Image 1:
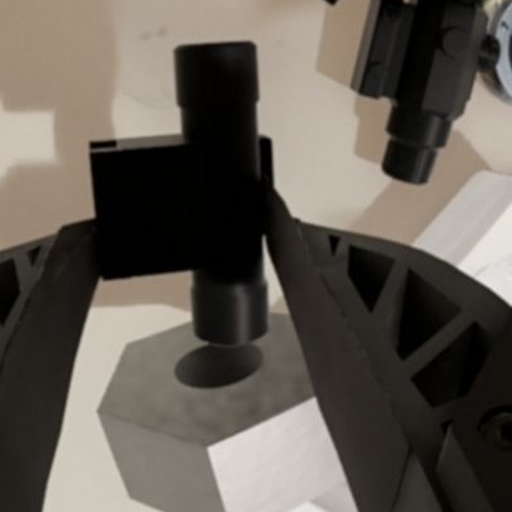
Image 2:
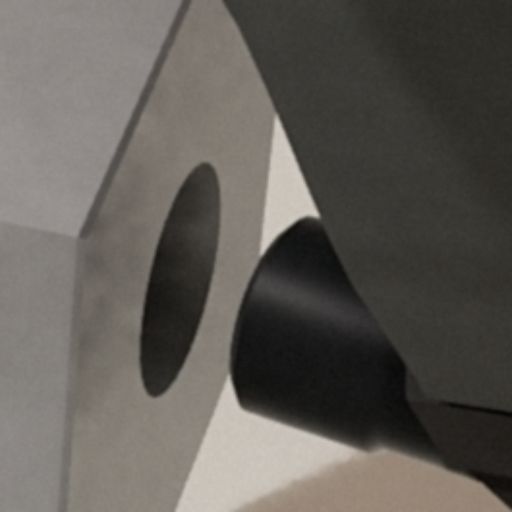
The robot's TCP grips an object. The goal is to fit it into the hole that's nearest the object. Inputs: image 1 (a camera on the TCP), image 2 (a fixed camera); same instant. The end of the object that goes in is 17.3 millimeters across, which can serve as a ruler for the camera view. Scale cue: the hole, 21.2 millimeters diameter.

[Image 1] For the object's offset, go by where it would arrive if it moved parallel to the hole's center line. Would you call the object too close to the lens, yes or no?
Yes

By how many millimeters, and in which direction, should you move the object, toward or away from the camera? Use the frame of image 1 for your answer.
2.2 mm away from the camera

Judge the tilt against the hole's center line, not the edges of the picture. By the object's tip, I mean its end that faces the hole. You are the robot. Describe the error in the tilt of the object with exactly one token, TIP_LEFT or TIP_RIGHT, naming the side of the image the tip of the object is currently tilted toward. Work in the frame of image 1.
TIP_LEFT

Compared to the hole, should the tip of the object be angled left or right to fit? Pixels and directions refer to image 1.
Right.
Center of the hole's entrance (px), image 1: (218, 363)
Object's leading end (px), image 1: (231, 330)
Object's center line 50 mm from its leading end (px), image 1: (218, 110)
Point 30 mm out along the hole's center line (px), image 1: (192, 248)
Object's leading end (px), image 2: (269, 311)
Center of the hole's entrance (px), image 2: (181, 280)
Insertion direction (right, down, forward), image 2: [-0.87, -0.22, 0.45]
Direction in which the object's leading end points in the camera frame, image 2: [-0.79, -0.29, 0.54]
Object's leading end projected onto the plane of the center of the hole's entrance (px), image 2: (164, 288)
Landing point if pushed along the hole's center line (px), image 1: (238, 363)

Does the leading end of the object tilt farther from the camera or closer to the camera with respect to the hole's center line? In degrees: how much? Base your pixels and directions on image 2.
Farther, 6.1°

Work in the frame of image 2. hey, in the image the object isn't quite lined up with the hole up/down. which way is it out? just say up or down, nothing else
down
